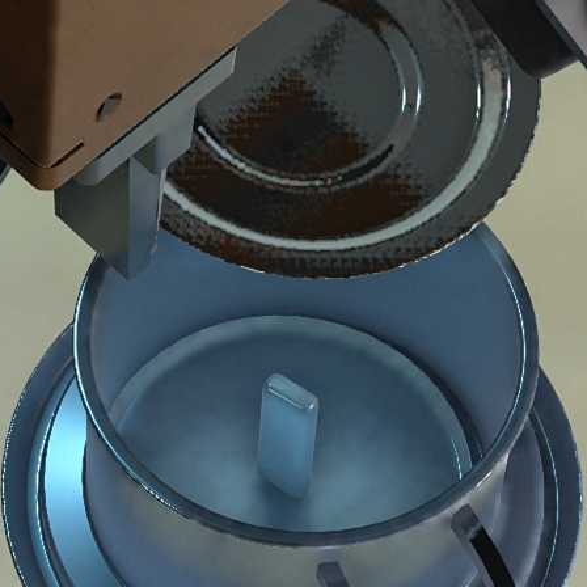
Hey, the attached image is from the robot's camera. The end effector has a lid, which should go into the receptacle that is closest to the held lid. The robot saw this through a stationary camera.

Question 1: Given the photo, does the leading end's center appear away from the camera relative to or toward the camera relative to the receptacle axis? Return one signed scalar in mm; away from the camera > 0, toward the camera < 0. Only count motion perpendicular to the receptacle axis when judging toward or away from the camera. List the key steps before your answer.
Leading end at (297, 87), receptacle at (306, 339)
Gap along the axis ≈ 7.2 mm
Pushed straight in, it lands at (295, 113)
Its miss has a component of 223.5 px away from the camera
Scale that way ≈ 5.45 px/mm
Offset = 223.5 / 5.45 = 41.0 mm
Answer: 41.0

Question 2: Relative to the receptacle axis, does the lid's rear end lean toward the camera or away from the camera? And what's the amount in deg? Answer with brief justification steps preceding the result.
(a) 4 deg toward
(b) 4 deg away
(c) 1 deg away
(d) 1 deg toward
If it were straight, the lid would be seen about 36° from end-on
It's seen about 32° from end-on
Its rear end leans 36 - 32 = 4° toward the camera, so its leading end points away from the camera
Answer: a

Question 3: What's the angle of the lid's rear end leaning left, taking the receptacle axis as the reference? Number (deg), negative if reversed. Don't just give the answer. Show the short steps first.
Leading end at (297, 87)
10 mm back along its center line: (307, 53)
If it were straight, that would be at (300, 48)
The difference has a component of 7.2 px right
At about 6.58 px/mm, that's 7.2 / 6.58 = 1.1 mm
Its rear end leans asin(1.1 / 10) = 6° that way, so its leading end points left
Answer: -6

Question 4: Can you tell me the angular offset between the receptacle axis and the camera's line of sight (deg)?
31 deg
